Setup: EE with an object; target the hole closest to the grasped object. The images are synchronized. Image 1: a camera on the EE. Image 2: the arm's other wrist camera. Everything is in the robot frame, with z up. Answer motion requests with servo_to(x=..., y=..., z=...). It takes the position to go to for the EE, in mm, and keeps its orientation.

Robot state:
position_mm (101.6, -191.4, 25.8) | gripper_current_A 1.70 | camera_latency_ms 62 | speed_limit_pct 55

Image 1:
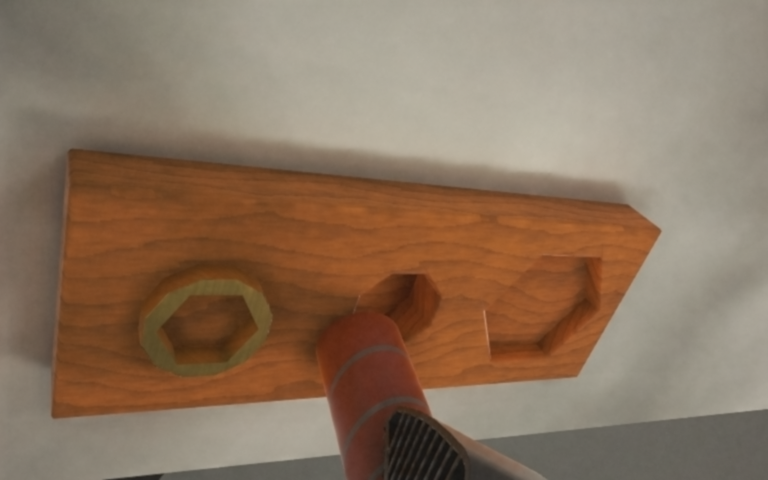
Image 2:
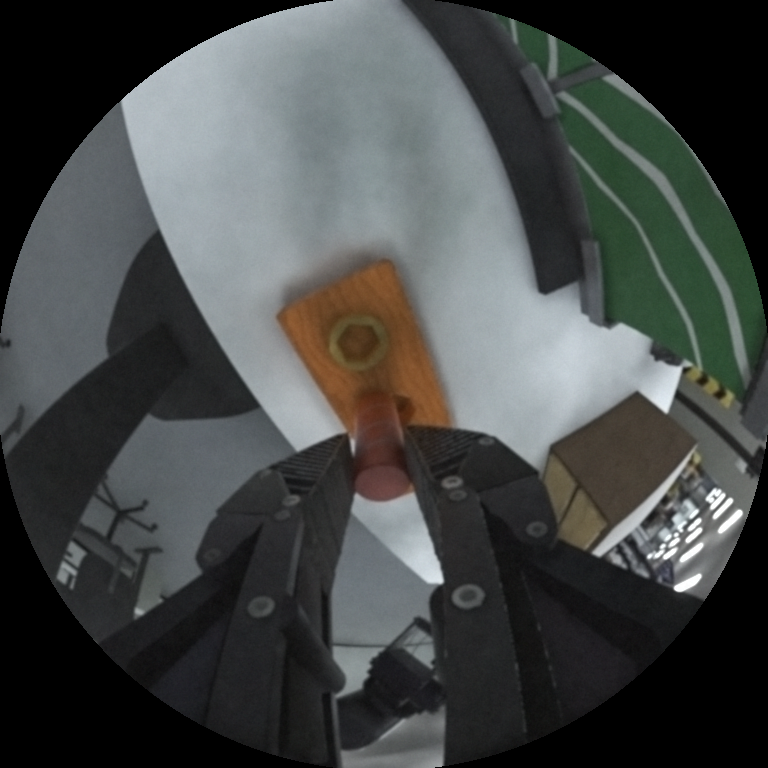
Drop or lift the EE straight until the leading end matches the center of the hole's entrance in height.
servo_to(x=101.6, y=-191.4, z=23.8)
